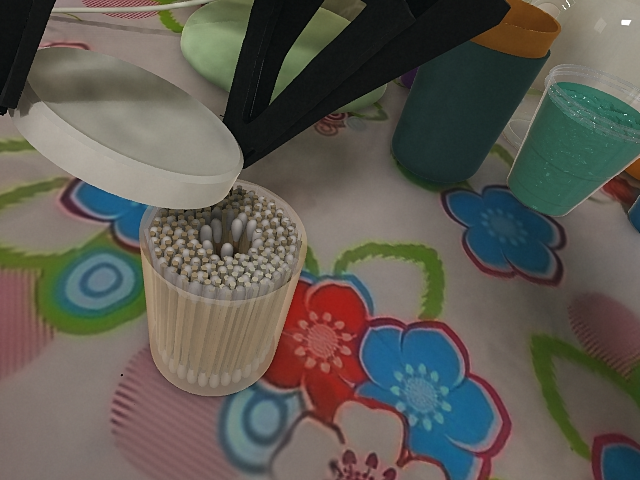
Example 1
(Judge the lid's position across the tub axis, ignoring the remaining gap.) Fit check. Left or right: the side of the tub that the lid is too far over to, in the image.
Left
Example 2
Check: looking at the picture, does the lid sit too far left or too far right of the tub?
Too far left
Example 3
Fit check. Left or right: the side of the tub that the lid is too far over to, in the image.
Left
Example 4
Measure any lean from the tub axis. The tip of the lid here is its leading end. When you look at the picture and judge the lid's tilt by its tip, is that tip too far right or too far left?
The tip is too far left.
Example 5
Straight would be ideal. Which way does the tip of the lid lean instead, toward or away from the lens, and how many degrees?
Toward the lens, 8°
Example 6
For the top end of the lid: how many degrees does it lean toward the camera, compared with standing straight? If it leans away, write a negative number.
-8°
